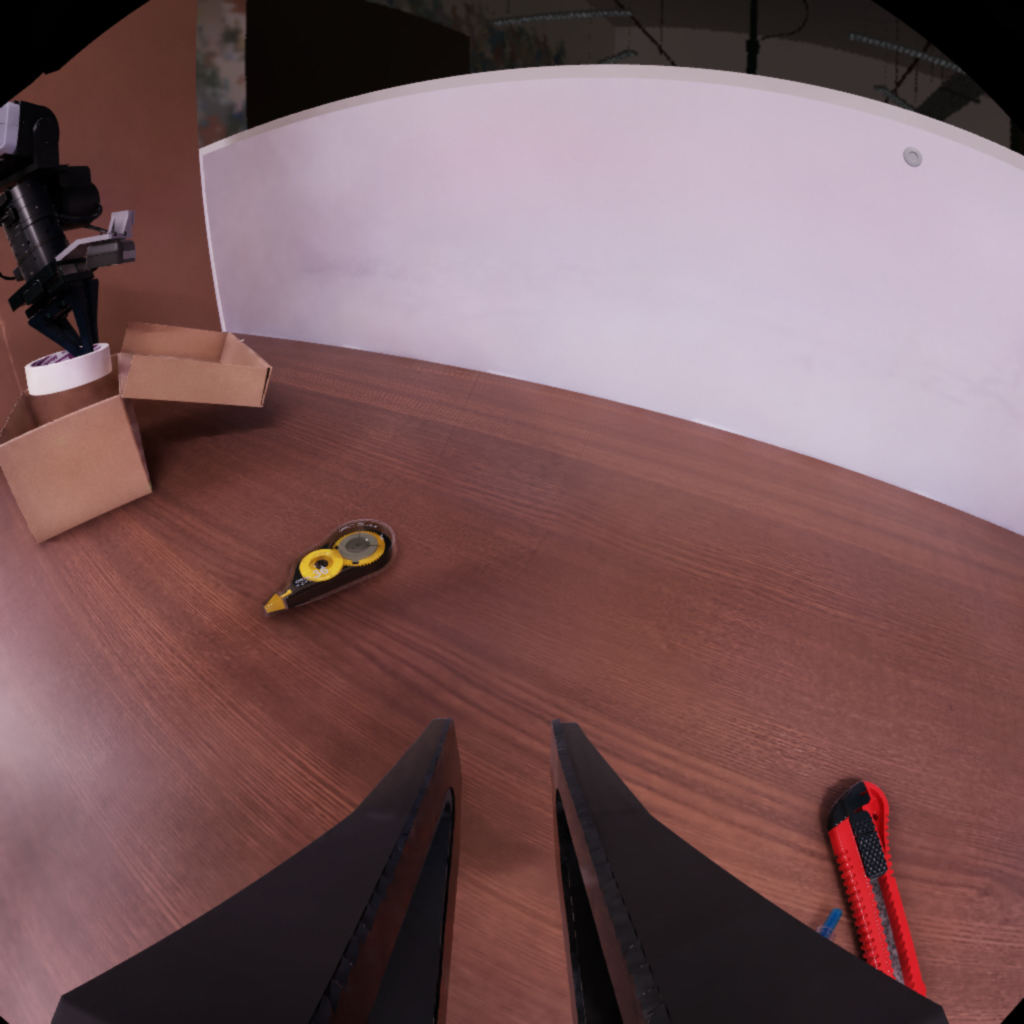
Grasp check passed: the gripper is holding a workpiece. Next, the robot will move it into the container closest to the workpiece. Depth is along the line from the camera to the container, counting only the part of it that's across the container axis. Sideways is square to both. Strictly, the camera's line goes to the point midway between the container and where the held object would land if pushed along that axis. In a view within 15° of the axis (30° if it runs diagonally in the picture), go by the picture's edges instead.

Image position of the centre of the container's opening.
[63, 392]

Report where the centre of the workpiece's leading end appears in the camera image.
[70, 380]

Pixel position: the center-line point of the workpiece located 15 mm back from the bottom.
[68, 365]

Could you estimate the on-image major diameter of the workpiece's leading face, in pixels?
86

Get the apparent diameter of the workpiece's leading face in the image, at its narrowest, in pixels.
15

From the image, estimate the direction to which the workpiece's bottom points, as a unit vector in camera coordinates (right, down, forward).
[-0.08, 0.87, 0.48]

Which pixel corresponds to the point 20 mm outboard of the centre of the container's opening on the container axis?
[57, 374]

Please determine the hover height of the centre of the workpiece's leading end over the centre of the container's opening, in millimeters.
13.2

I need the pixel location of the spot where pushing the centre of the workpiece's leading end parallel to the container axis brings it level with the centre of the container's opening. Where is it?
[74, 392]

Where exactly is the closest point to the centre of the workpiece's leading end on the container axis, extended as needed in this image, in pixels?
[59, 380]

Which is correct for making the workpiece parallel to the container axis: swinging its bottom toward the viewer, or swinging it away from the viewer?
Away

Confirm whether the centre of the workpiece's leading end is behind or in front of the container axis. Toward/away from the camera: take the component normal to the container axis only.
In front

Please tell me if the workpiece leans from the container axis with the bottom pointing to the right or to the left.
Left

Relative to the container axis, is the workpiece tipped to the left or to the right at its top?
Right

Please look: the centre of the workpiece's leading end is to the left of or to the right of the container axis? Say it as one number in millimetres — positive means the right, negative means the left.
11.1

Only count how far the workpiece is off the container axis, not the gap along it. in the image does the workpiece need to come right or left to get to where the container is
left
